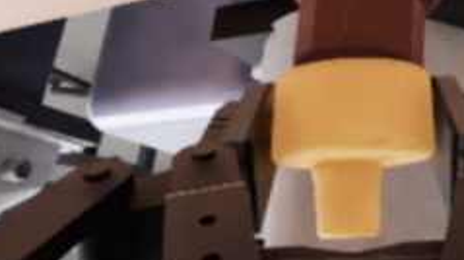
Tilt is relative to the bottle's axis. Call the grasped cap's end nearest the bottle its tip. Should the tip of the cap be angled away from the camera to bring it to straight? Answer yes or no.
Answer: yes
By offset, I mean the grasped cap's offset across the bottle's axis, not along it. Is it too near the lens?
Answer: Yes
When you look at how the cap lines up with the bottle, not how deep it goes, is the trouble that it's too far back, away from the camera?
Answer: No
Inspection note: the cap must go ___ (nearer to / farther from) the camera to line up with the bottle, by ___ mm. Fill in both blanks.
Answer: Farther from, 3.4 mm
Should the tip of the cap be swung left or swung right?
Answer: It should be swung right.
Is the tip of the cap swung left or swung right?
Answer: It's swung left.
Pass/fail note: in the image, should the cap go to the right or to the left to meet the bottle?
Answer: To the right
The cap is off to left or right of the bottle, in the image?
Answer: Left
